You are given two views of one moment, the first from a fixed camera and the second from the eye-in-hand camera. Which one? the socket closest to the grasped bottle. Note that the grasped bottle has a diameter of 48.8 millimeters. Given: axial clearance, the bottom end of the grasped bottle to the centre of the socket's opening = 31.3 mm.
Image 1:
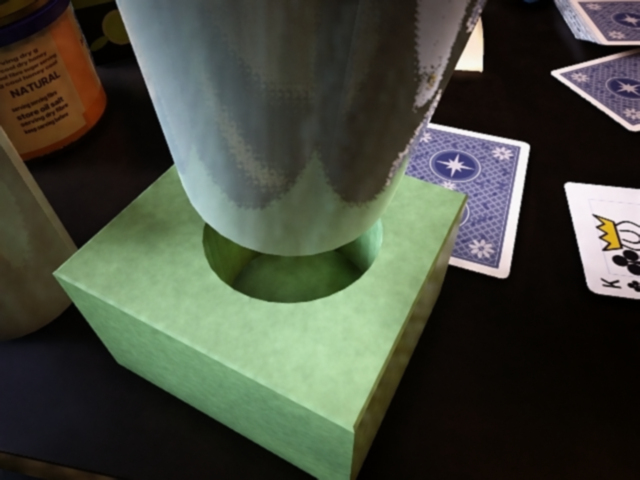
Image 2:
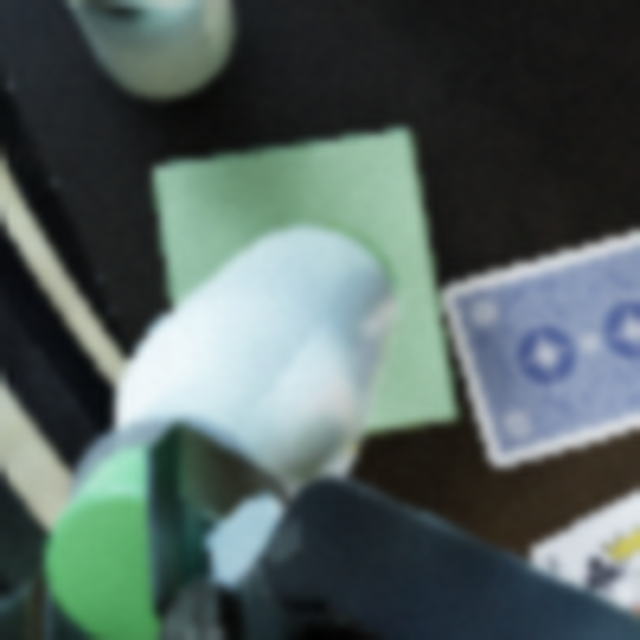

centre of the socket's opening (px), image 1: [292, 227]
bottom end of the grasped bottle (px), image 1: [291, 153]
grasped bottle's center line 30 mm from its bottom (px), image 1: [296, 52]
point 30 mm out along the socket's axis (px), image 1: [284, 141]
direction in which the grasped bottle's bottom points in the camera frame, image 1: [-0.08, 0.39, 0.92]
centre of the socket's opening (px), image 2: [317, 304]
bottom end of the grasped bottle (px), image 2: [308, 316]
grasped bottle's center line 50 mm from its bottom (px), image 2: [274, 364]
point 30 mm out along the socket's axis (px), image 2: [321, 297]
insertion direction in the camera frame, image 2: [-0.02, 0.12, 0.99]
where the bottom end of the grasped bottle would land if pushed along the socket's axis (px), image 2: [304, 321]
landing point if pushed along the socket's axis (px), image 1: [298, 244]
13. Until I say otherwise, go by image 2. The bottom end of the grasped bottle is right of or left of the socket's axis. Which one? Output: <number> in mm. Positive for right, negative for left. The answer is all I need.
-3.8
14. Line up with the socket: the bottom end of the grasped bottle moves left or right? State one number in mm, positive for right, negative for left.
3.8
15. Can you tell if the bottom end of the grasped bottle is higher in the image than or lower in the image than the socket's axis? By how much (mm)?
lower, 5.2 mm
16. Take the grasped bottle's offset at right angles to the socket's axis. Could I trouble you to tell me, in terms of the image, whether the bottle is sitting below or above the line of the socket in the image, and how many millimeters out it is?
Below, 5.2 mm
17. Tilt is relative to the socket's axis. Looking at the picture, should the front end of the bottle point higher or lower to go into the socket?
lower
